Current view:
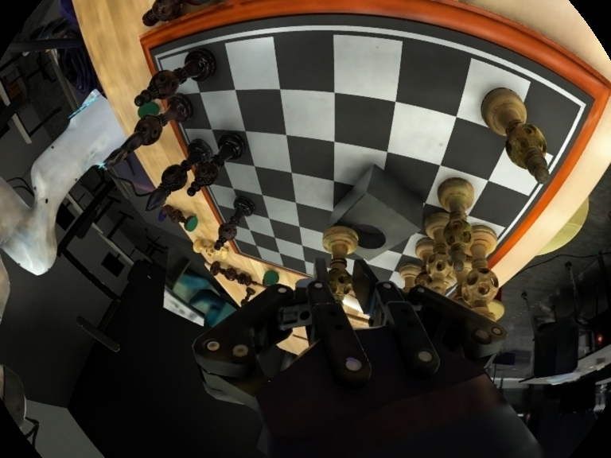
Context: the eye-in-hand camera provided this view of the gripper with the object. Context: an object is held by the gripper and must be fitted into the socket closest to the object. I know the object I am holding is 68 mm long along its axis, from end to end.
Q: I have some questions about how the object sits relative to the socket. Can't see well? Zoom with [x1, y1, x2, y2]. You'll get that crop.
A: [270, 200, 410, 340]
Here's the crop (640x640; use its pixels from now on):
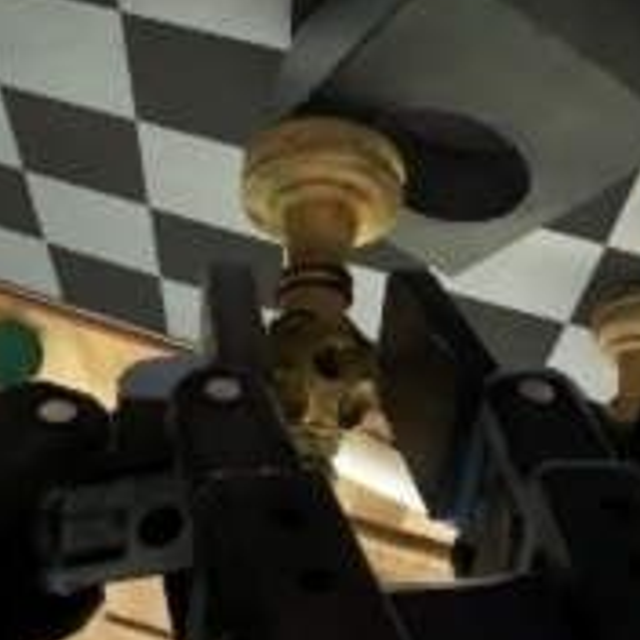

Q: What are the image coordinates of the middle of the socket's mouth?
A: (442, 169)

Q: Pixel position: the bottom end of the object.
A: (324, 166)

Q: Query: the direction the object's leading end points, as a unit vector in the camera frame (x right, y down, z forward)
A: [0.14, -0.77, 0.63]

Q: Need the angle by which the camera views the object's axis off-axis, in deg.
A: 52°

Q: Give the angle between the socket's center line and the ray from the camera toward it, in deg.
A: 54°

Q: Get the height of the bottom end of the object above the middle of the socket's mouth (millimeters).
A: 6.3 mm

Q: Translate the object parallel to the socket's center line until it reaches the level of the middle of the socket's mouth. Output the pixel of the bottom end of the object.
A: (334, 138)

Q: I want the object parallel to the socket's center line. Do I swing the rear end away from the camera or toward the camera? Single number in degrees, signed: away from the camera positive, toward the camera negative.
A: 4

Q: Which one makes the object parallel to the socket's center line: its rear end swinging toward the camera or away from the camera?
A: away

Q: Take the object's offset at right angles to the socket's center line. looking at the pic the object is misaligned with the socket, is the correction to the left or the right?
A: to the right

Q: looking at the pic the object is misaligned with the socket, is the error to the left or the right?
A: to the left

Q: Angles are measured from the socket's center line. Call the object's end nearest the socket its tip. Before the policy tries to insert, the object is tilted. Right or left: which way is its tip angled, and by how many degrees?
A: Left, 13 degrees

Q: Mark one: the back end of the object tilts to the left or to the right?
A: right

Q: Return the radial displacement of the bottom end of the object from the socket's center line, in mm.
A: 20.0 mm
